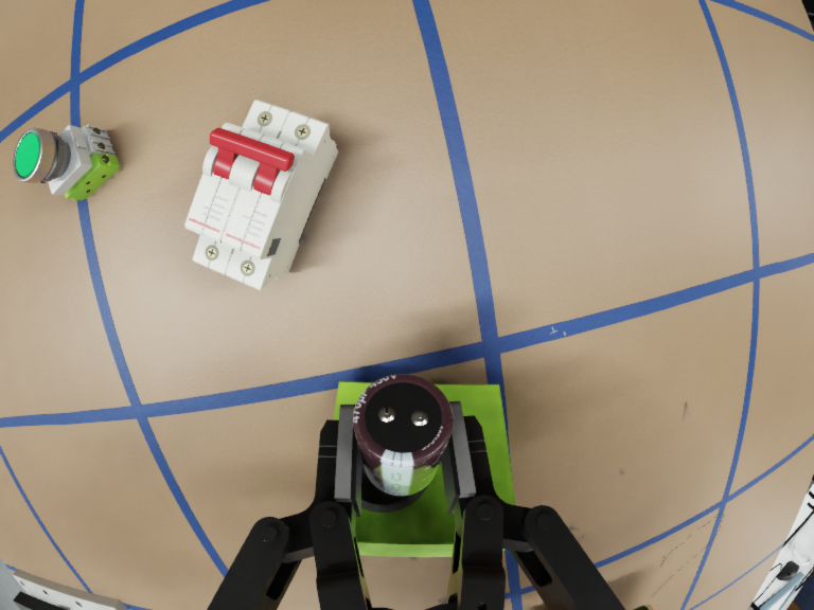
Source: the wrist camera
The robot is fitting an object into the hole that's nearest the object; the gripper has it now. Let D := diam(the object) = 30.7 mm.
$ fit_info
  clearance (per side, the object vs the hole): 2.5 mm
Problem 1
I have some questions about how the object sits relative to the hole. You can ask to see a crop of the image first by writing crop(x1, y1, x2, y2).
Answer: crop(280, 340, 520, 580)
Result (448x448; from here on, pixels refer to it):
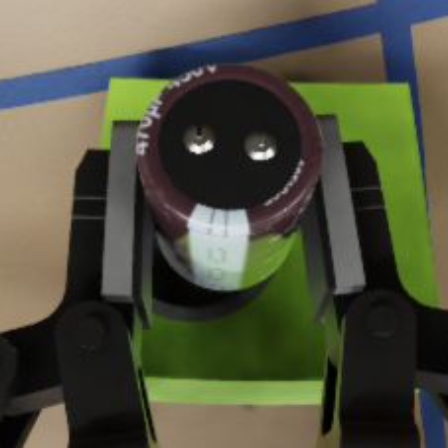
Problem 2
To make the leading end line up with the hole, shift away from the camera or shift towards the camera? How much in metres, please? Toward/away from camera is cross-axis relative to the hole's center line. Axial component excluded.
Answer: Away, 0.0022 m
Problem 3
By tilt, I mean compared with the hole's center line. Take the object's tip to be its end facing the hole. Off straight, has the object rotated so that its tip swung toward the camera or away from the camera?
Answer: Away from the camera
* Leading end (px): [225, 226]
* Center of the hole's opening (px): [192, 237]
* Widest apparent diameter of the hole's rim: 149 px
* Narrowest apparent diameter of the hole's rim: 134 px
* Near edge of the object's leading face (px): [228, 291]
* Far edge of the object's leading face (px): [222, 164]
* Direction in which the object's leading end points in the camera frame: [-0.03, 0.63, 0.78]
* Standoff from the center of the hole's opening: 0.0119 m
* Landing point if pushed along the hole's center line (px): [224, 245]
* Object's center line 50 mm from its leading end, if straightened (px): [226, 111]
